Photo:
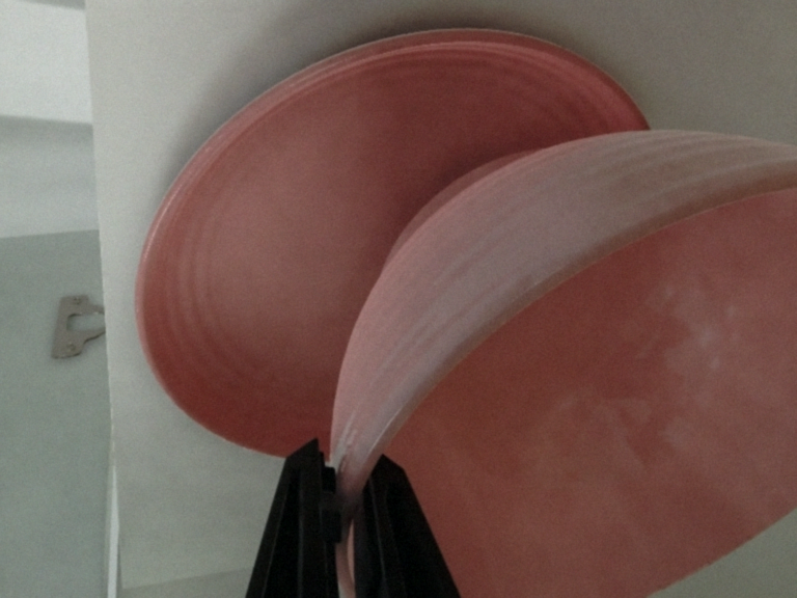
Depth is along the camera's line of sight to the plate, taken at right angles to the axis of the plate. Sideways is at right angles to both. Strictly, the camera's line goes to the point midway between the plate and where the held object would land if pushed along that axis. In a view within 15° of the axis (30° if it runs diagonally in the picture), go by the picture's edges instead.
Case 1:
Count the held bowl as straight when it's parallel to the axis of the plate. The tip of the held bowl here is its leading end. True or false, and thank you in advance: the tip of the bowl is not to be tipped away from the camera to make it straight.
True
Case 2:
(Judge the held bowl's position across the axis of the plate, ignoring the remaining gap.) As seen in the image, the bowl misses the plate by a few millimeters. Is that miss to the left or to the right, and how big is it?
To the right, 28.8 mm
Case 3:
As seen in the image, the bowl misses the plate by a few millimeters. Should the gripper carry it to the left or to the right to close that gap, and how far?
To the left, 28.8 mm
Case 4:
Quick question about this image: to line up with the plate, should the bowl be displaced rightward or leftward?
It should be displaced leftward.
